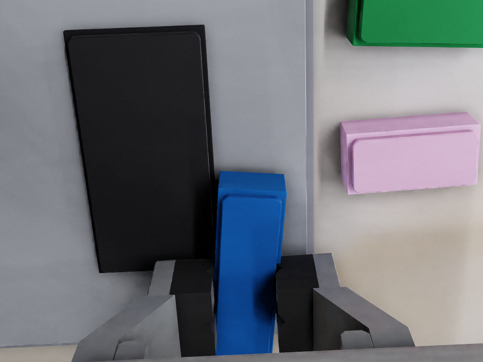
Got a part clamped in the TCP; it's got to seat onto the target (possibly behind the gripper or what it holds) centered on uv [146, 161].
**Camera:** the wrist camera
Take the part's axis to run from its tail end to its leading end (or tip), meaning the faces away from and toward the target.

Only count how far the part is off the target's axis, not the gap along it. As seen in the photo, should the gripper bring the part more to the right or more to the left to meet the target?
It should bring it more to the left.

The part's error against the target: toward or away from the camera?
Away

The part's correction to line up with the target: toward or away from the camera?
Toward

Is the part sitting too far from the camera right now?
Yes

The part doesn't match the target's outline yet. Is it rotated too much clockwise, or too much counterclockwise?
It's rotated too much clockwise.

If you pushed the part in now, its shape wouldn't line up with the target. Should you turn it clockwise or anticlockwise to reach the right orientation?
Turn it anticlockwise.

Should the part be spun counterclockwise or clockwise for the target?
Counterclockwise

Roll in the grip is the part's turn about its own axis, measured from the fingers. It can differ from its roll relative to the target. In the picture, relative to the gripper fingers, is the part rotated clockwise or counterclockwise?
It's rotated clockwise.

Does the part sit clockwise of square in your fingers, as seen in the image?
Yes
